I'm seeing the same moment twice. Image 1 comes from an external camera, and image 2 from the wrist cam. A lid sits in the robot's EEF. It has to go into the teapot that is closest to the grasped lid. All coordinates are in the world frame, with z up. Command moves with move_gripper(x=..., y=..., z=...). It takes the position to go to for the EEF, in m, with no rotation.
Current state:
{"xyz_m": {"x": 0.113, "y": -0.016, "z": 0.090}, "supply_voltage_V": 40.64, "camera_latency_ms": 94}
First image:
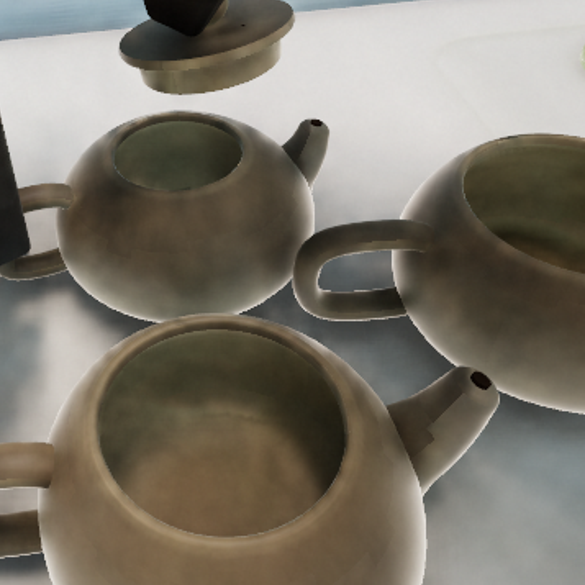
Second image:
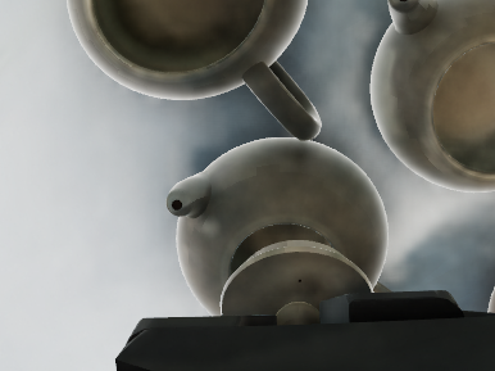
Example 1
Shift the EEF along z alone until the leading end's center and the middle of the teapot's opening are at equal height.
move_gripper(x=0.113, y=-0.016, z=0.056)
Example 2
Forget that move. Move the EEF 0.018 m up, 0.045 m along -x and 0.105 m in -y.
move_gripper(x=0.068, y=-0.121, z=0.108)
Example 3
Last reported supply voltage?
40.64 V
